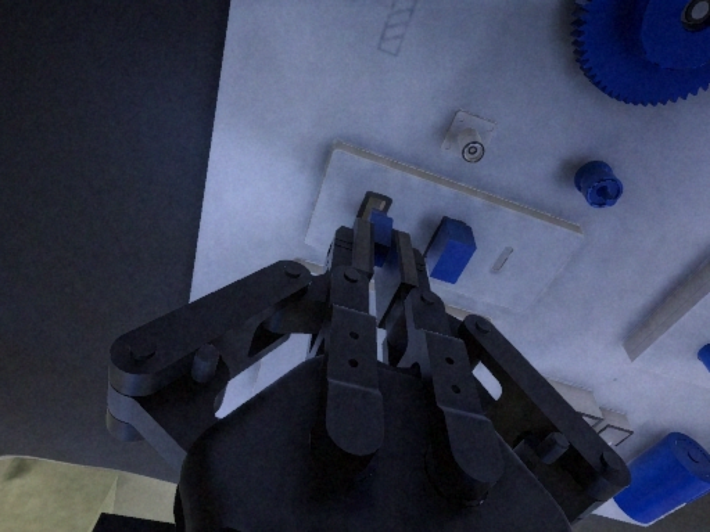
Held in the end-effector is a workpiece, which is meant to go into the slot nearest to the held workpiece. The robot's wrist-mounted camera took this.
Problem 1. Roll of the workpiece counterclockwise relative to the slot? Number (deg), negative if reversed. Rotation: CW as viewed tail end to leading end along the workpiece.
0

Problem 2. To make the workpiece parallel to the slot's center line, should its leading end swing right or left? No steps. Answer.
Right

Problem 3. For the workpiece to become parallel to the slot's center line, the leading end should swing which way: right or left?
Right

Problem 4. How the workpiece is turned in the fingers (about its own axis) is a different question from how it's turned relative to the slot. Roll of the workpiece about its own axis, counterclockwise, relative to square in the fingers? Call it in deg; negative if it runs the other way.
1

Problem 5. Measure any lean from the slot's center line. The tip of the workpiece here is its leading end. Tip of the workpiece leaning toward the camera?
No

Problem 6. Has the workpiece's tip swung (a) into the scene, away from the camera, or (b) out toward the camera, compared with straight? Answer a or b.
a

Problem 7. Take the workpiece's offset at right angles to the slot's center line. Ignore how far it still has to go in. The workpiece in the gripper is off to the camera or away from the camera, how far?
Away from the camera, 2.8 mm.

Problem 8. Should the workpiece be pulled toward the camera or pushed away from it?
pulled

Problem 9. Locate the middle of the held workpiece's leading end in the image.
(372, 228)

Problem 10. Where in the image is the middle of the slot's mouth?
(370, 217)

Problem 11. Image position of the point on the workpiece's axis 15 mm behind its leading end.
(374, 242)

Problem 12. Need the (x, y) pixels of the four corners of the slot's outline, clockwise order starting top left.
(370, 196), (386, 201), (371, 236), (356, 231)

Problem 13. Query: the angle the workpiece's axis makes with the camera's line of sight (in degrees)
23°

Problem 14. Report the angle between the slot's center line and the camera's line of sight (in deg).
31°

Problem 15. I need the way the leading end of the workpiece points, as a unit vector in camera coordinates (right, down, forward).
[-0.02, -0.46, 0.89]

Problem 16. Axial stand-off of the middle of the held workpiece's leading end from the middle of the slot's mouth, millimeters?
4.6 mm

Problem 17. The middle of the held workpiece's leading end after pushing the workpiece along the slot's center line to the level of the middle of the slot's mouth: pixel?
(372, 222)

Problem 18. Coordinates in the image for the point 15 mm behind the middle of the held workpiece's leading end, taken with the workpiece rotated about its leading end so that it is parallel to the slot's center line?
(370, 247)

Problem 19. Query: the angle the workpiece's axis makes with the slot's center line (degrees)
11°
